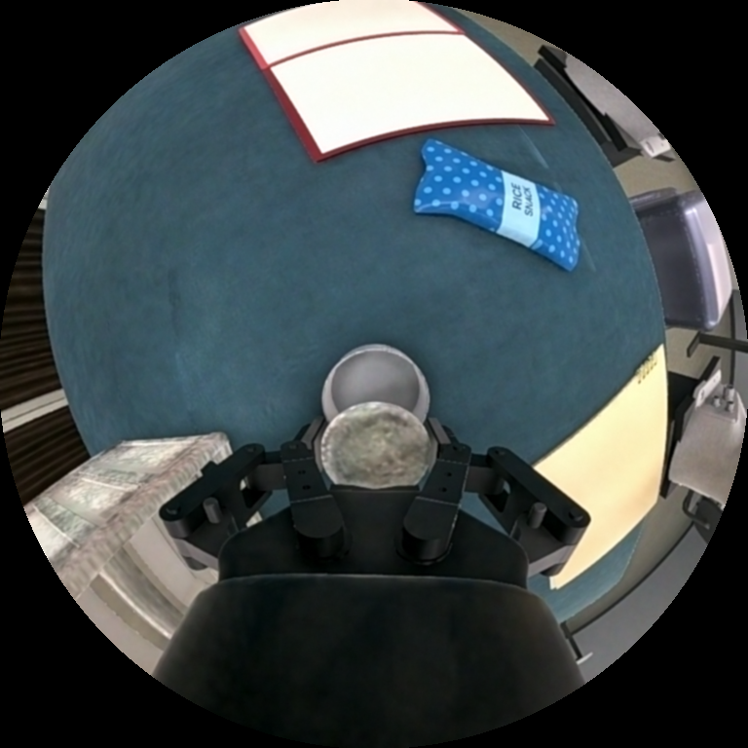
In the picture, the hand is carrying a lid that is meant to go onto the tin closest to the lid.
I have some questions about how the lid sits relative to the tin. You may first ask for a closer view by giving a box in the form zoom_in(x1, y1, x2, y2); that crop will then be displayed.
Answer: zoom_in(220, 310, 550, 640)
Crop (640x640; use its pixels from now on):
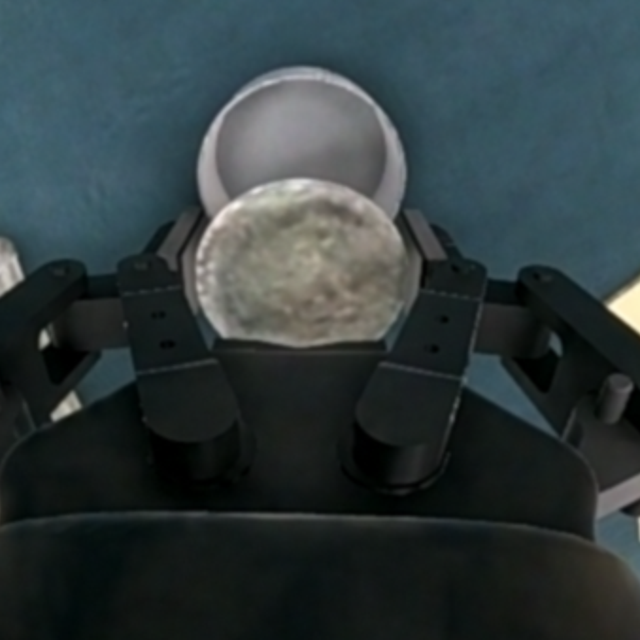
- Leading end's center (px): [301, 279]
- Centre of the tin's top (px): [301, 180]
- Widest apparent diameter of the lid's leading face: 211 px
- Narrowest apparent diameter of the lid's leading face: 182 px
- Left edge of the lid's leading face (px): [196, 278]
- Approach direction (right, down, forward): [0.00, -0.20, 0.98]
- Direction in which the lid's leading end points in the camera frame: [0.02, -0.20, 0.98]
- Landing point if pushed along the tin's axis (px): [301, 266]
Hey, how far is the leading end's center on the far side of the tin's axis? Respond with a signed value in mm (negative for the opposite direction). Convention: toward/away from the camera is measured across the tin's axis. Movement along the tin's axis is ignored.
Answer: +26.2
